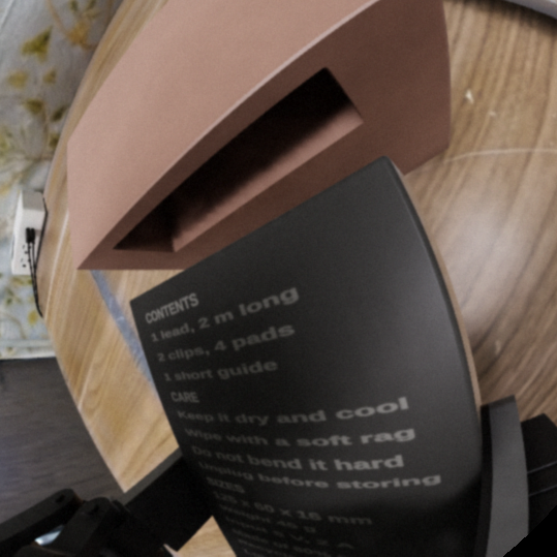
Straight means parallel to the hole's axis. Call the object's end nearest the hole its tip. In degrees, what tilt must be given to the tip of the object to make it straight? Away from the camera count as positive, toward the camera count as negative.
+5°
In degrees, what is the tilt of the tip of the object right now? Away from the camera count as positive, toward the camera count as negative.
-5°
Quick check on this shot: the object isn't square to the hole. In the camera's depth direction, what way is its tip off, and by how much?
Toward the camera, 5°
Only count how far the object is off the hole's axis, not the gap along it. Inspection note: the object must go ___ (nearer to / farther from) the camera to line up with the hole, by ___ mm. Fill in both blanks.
Farther from, 2 mm
